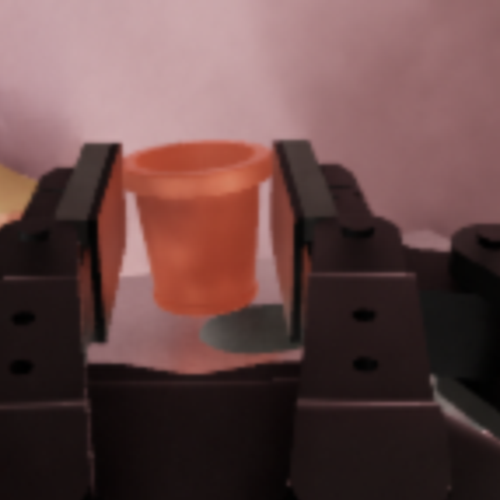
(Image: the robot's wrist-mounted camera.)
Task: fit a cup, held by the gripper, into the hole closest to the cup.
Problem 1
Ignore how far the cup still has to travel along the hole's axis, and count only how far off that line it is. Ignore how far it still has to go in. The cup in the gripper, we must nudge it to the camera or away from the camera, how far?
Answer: To the camera, 4.5 mm.
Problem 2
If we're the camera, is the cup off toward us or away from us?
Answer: away from us
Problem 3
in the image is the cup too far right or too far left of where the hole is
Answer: too far left
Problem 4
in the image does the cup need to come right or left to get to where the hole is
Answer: right
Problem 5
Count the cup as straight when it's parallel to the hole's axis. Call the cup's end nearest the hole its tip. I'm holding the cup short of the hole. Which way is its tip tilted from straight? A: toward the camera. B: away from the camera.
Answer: B
